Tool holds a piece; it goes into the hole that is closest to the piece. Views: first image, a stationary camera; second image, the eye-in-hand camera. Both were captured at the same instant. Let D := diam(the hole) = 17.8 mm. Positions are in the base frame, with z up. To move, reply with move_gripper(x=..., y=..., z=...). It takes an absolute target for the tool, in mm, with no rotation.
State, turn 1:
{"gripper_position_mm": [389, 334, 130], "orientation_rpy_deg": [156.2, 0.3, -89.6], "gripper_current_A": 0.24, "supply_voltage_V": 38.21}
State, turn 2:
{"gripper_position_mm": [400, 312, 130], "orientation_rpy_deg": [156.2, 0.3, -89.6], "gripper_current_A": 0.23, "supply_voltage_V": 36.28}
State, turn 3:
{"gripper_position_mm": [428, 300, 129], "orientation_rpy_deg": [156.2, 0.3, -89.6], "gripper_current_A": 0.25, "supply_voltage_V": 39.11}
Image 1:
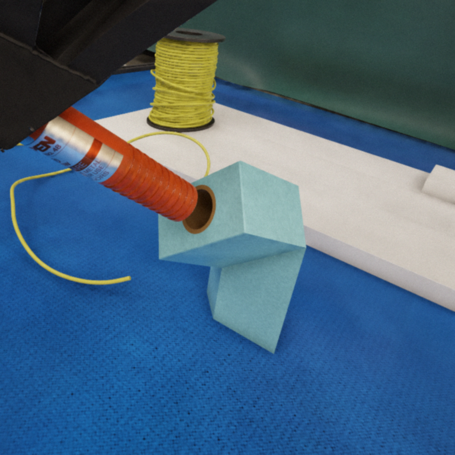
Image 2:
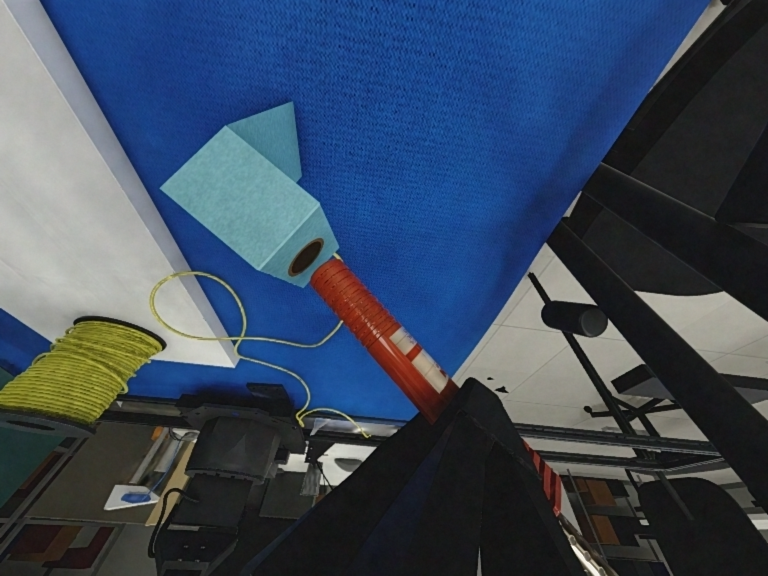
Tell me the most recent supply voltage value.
39.11 V

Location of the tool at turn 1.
[389, 334, 130]
